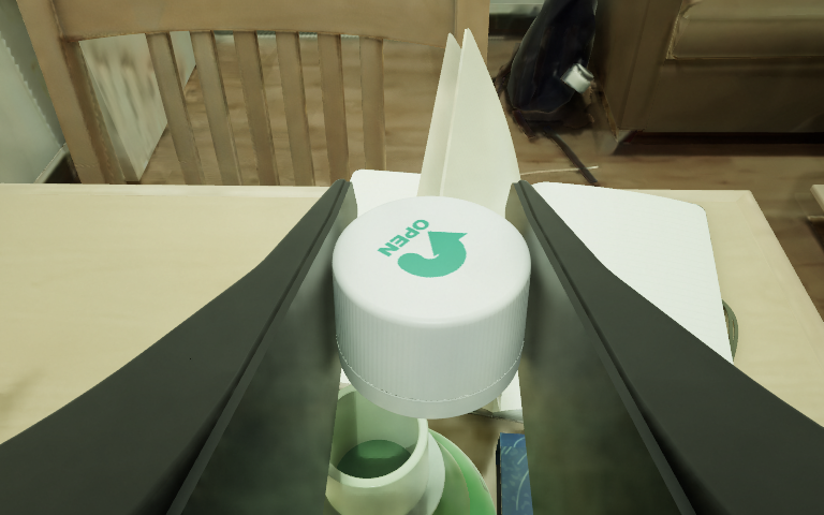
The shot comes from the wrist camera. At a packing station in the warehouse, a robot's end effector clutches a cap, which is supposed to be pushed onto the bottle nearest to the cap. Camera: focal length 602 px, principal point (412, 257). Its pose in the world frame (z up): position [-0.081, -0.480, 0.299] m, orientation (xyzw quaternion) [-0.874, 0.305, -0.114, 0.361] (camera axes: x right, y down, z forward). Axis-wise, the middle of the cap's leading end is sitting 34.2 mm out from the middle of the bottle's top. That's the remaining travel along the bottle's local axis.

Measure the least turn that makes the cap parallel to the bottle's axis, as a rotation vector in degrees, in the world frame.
[3, -4, 0]
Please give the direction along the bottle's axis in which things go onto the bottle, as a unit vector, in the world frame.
[0.00, 0.00, -1.00]
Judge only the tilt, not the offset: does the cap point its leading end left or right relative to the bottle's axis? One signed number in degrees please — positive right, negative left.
-1
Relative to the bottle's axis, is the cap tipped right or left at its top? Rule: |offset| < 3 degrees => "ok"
ok
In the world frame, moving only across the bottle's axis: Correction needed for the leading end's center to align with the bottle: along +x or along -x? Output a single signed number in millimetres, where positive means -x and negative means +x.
8.6
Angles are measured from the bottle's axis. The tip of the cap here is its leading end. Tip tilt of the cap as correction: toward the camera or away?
As correction, the tip should be tilted 5° away from the camera.
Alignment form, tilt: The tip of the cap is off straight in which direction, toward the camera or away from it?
The tip is off straight by 5° toward the camera.
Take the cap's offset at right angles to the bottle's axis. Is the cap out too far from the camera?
No
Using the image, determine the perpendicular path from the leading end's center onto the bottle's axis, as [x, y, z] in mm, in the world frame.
[-8.6, 9.7, 0.0]
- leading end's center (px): (429, 342)
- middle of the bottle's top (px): (369, 430)
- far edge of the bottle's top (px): (368, 379)
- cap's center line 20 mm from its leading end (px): (431, 252)
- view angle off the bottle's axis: 29 degrees
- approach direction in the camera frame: [0.02, 0.70, 0.71]
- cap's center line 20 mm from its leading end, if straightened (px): (429, 260)
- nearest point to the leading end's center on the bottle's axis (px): (355, 332)
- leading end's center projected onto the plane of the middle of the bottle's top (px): (429, 439)
